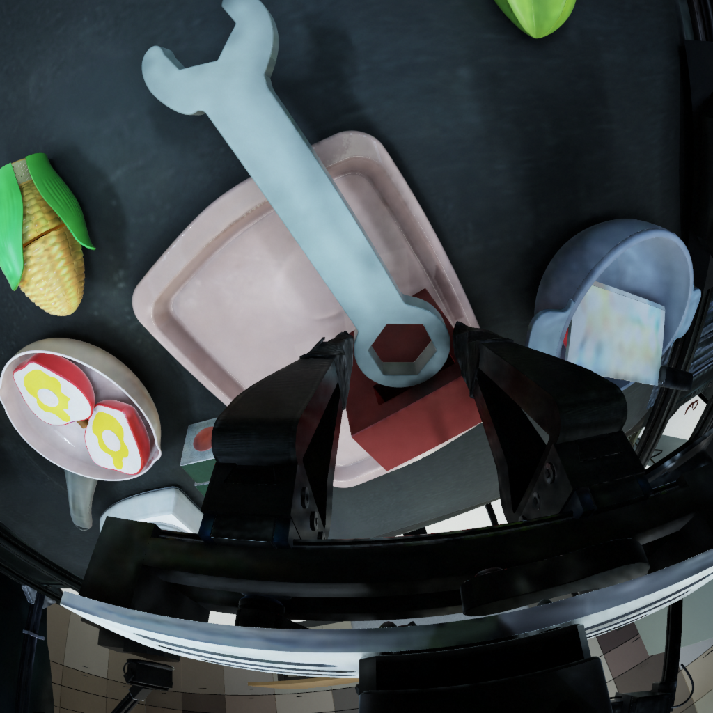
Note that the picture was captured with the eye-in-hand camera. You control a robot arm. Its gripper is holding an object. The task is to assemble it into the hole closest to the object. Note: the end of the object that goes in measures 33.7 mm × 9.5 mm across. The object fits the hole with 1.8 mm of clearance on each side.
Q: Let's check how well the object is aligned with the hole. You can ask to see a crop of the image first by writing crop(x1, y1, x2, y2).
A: crop(40, 60, 480, 500)
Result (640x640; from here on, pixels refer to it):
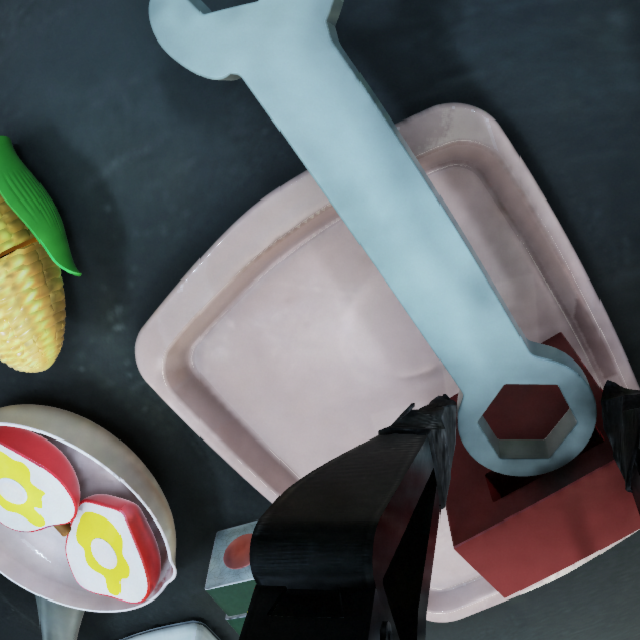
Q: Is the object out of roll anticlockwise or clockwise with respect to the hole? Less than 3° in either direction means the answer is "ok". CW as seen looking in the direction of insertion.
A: clockwise
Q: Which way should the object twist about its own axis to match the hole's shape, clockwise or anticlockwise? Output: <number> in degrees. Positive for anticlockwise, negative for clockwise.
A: 6
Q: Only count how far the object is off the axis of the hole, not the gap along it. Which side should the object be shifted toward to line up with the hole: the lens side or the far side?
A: the far side
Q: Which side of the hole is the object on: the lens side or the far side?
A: the lens side
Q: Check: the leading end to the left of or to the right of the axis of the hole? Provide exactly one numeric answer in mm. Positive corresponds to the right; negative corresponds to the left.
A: 2.9
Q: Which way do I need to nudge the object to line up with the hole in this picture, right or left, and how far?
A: Left, 2.9 mm
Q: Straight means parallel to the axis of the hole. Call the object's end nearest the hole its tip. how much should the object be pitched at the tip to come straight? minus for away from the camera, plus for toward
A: -6°
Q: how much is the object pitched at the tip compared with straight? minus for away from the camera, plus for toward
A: +6°
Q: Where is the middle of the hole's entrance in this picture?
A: (542, 458)
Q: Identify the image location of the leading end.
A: (555, 459)
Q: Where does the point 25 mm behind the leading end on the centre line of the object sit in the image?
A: (516, 395)
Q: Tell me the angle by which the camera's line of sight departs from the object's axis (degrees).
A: 53
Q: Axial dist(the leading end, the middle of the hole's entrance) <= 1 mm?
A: yes
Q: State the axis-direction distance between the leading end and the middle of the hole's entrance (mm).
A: 0.7
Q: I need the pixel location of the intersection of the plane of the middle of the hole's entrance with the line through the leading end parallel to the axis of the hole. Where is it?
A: (555, 461)
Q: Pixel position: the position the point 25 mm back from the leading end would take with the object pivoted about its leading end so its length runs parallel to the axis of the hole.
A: (516, 401)
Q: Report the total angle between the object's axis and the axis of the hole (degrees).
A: 6
